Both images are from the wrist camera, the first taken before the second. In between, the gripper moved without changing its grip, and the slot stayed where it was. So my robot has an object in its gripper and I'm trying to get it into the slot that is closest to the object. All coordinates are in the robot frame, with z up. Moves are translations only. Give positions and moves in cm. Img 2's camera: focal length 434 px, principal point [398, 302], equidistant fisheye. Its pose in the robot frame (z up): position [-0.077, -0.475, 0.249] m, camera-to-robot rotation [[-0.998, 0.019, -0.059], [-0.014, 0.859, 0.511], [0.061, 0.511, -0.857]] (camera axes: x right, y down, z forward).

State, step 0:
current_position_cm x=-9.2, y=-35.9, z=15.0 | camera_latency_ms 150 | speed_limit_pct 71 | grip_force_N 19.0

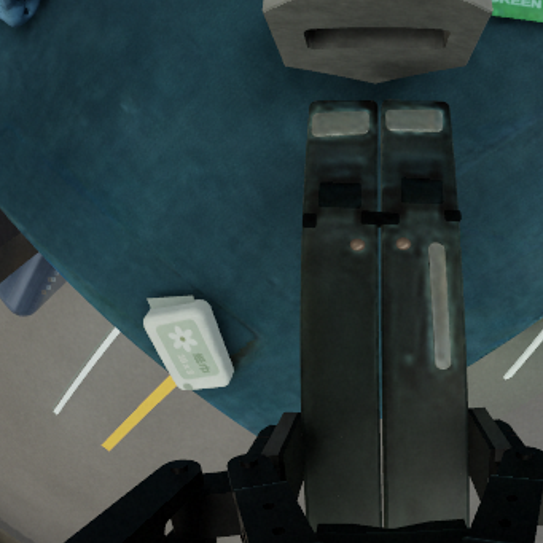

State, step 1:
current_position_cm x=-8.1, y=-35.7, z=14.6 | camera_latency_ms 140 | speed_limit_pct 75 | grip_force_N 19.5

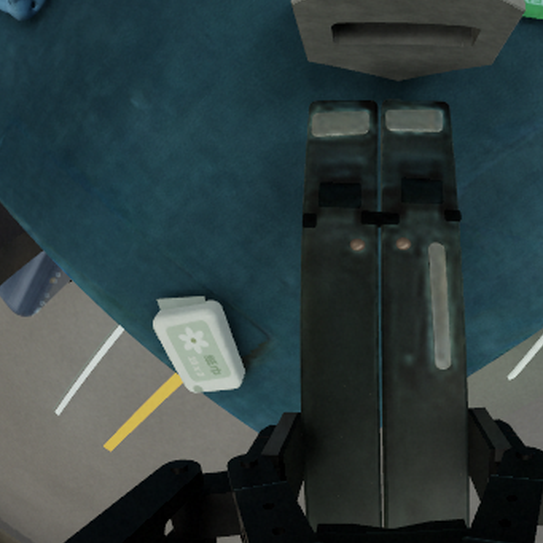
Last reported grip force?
19.5 N

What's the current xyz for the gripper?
x=-8.1, y=-35.7, z=14.6

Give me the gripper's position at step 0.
x=-9.2, y=-35.9, z=15.0

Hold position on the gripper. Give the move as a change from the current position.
x=0.0, y=0.0, z=0.0
